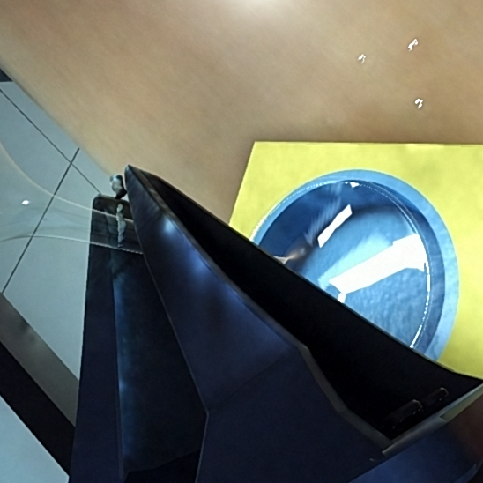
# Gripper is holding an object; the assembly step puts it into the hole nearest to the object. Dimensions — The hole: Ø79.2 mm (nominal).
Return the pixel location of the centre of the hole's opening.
(331,284)
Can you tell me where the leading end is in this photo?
(324,282)
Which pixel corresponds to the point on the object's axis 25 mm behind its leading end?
(283,273)
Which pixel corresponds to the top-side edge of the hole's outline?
(369,181)
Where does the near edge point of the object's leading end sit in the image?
(428,321)
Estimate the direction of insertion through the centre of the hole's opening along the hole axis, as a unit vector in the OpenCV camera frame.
[0.56, 0.29, 0.78]
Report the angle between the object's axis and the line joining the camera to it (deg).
30
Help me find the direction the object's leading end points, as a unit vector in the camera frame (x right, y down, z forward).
[0.54, 0.21, 0.81]
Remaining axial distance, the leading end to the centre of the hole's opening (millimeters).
4 mm
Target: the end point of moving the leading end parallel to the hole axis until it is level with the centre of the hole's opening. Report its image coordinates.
(330,285)
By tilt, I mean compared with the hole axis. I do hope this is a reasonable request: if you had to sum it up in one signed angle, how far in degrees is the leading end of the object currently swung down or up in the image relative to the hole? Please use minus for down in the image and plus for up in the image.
+4°
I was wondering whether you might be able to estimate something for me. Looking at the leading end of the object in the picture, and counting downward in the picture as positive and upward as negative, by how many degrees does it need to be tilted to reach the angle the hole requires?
+4°
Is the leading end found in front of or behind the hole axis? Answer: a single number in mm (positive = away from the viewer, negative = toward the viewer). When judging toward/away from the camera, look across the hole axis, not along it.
0
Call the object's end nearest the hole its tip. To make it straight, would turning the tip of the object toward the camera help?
Yes
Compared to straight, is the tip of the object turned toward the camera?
No
